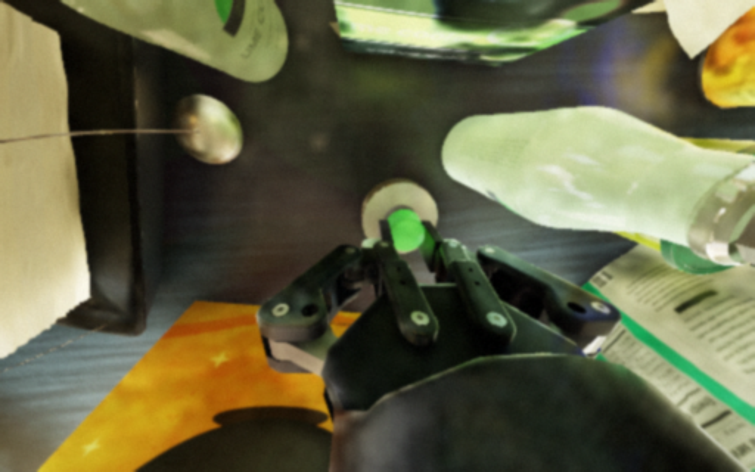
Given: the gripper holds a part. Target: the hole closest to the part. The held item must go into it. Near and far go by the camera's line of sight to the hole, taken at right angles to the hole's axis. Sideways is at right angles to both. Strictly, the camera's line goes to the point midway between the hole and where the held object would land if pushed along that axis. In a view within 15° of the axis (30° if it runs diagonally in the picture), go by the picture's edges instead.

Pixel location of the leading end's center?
(402, 224)

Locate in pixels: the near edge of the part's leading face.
(395, 210)

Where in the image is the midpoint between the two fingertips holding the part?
(402, 231)

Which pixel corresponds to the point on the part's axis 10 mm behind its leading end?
(404, 230)

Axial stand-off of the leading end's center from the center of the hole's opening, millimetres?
Hard to tell at this size: roughly 1 to 20 mm. A closer look would help.

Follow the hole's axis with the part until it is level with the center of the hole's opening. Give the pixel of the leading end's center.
(399, 219)

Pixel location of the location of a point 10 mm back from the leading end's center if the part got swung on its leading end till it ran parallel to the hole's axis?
(405, 230)

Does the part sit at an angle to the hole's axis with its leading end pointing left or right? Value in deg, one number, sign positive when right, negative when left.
2
